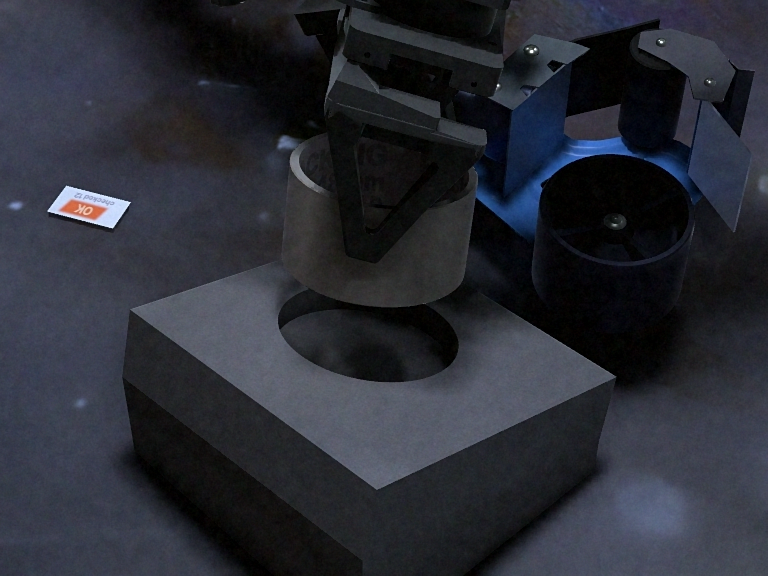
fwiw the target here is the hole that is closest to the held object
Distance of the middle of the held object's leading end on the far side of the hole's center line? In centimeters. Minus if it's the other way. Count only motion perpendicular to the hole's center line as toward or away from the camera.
0.4
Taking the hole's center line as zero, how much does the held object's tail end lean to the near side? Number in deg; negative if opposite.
-0.7
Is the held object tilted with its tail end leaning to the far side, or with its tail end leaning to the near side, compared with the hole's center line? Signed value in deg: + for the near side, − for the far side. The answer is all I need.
-0.7
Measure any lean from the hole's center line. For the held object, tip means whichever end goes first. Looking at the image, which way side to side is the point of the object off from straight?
Right
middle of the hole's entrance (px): [368, 331]
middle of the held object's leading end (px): [373, 262]
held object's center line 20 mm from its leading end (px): [377, 223]
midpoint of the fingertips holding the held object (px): [364, 218]
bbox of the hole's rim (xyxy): [278, 284, 458, 382]
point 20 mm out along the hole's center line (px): [375, 294]
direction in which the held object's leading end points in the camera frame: [-0.11, 0.87, 0.48]
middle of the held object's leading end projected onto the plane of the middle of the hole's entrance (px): [361, 324]
